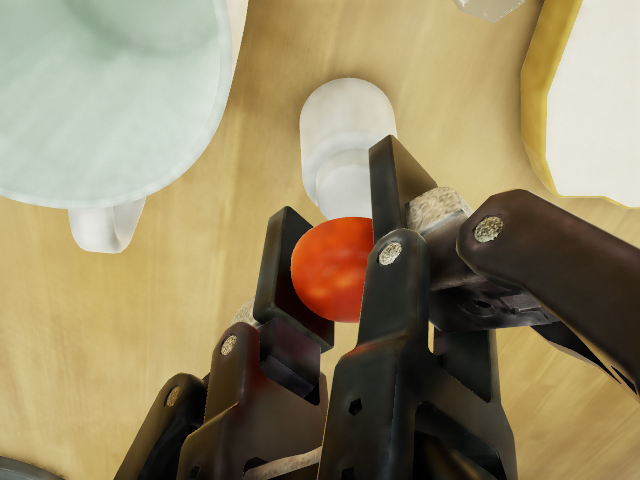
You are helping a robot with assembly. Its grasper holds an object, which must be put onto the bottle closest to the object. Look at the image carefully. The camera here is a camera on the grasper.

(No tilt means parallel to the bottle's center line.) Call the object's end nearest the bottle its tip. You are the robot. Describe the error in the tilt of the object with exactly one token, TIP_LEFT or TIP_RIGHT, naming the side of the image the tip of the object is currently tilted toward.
TIP_RIGHT

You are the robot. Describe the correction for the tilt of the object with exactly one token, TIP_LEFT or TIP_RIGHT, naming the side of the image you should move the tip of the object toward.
TIP_LEFT

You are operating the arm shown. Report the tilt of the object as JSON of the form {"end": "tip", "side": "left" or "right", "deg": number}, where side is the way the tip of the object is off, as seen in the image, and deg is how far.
{"end": "tip", "side": "right", "deg": 2.5}

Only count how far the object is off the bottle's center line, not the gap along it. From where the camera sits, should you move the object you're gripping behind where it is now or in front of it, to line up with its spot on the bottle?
Behind

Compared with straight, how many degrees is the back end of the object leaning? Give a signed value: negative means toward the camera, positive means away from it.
+5.3°

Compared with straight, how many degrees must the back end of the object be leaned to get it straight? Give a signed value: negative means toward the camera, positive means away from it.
-5.3°

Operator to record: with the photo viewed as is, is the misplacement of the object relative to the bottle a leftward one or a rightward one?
Leftward

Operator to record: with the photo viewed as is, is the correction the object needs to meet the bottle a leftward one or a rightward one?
Rightward

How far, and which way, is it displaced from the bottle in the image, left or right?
1.9 mm left
